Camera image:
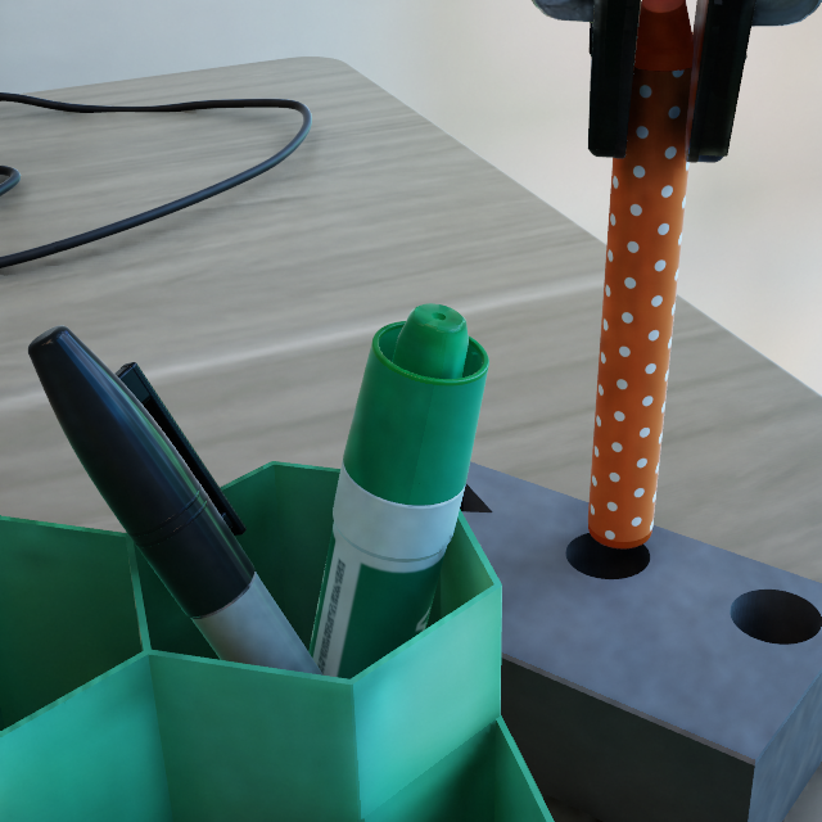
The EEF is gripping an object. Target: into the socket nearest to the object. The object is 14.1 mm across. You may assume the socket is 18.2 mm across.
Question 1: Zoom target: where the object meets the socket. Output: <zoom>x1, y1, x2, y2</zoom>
<zoom>492, 340, 822, 670</zoom>
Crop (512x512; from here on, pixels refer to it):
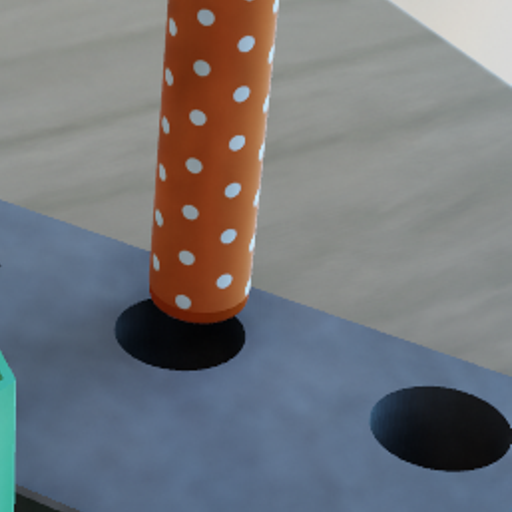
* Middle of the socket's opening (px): x=179, y=332
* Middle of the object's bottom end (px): x=198, y=295
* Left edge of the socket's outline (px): x=114, y=327
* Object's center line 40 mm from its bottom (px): x=218, y=54
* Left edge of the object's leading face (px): x=148, y=291
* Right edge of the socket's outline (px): x=245, y=337
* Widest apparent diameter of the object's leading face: 99 px
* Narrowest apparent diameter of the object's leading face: 59 px
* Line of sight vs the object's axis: 53 degrees
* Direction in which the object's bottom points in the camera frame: [0.01, 0.84, 0.54]
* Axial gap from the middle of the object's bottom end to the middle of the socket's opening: 3.2 mm
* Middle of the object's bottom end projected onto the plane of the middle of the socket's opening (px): x=197, y=313

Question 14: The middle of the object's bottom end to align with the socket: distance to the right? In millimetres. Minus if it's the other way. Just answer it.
-2.3

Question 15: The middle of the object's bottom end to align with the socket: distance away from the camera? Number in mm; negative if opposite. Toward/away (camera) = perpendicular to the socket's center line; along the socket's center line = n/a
-4.9

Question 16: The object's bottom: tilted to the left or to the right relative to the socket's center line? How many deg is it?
Left, 1 degree

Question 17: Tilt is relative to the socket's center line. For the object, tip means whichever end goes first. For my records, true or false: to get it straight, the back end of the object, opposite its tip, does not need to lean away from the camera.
False

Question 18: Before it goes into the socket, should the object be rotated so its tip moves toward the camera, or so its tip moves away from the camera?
It should be rotated so its tip moves toward the camera.
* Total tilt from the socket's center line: 4 degrees
